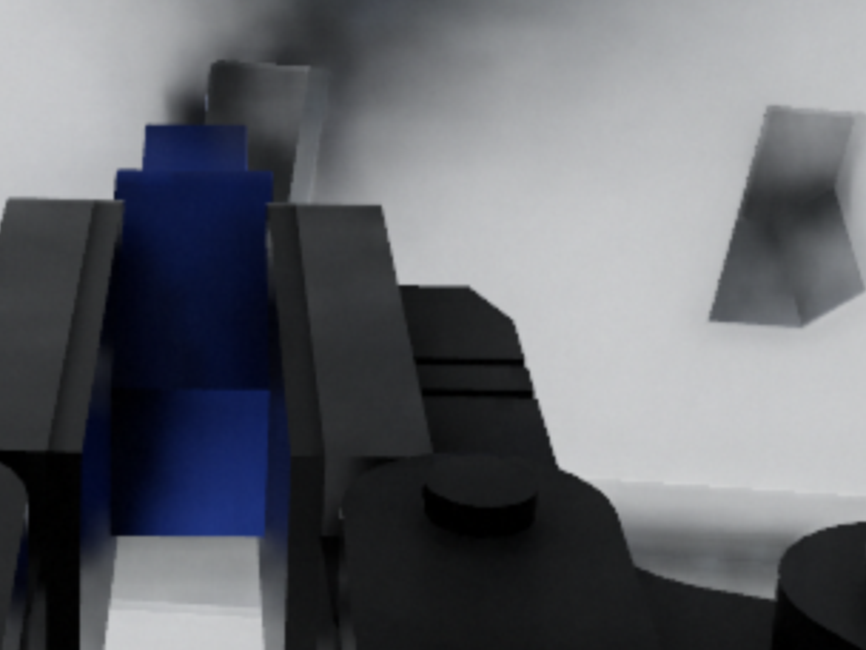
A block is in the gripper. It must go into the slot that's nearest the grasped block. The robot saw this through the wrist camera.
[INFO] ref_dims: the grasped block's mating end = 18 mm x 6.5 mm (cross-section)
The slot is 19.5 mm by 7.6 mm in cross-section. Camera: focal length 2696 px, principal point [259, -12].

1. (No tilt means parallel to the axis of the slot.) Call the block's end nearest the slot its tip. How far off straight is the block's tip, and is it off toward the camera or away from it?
14°, away from the camera
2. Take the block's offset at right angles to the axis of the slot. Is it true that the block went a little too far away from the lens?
Yes
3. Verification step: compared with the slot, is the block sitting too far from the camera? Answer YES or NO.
YES
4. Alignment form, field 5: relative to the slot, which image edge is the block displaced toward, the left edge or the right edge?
Left edge
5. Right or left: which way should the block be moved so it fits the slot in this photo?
right
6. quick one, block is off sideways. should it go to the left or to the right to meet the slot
to the right
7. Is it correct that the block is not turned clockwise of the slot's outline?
Yes
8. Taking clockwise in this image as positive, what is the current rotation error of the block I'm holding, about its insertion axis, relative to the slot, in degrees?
-5°
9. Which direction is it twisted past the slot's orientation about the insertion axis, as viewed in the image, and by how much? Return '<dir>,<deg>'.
counterclockwise,5
